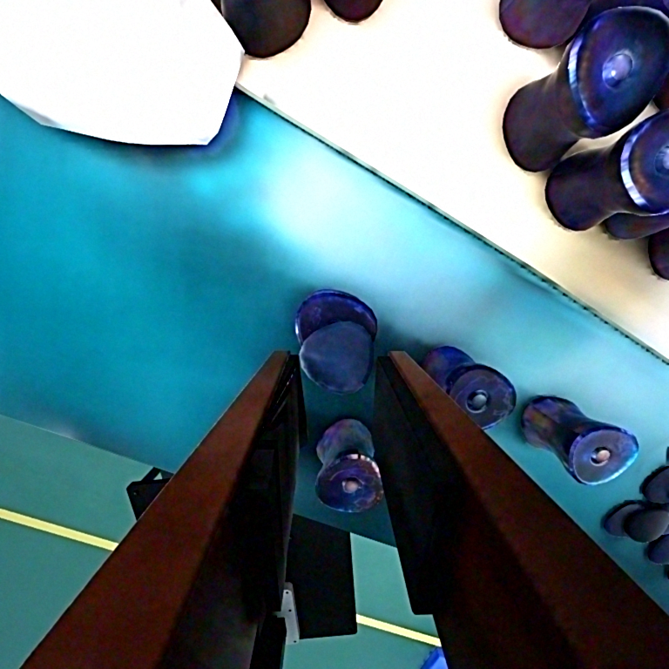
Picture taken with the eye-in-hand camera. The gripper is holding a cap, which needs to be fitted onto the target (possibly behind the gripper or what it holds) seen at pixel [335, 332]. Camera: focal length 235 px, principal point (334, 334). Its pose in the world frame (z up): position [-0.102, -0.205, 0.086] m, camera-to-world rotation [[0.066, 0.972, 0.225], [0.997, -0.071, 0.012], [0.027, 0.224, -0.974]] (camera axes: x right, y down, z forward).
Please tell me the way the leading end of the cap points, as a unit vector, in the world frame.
[0.10, -0.01, -0.99]
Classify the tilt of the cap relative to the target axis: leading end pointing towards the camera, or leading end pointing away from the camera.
away
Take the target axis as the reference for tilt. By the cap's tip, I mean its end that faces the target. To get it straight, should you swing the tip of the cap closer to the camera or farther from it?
closer
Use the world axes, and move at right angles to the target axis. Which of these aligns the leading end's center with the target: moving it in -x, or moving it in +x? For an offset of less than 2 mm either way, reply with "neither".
-x
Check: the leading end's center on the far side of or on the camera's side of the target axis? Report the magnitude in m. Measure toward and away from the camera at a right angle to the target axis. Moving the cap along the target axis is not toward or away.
0.0062 m to the far side
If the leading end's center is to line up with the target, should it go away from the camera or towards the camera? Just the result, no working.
towards
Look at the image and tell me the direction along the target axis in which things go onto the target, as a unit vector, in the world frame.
[0.00, 0.00, -1.00]
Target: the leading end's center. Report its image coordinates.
(338, 357)
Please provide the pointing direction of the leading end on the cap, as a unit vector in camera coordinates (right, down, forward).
[-0.03, -0.12, 0.99]
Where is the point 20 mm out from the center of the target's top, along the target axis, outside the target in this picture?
(338, 354)
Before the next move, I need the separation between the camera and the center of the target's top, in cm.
6.6 cm
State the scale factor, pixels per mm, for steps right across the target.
3.6
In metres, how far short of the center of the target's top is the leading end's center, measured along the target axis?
Hard to tell from nearly end-on: about 0.0000 to 0.0050 m. A side view would settle it.
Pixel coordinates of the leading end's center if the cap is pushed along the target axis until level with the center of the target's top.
(338, 353)
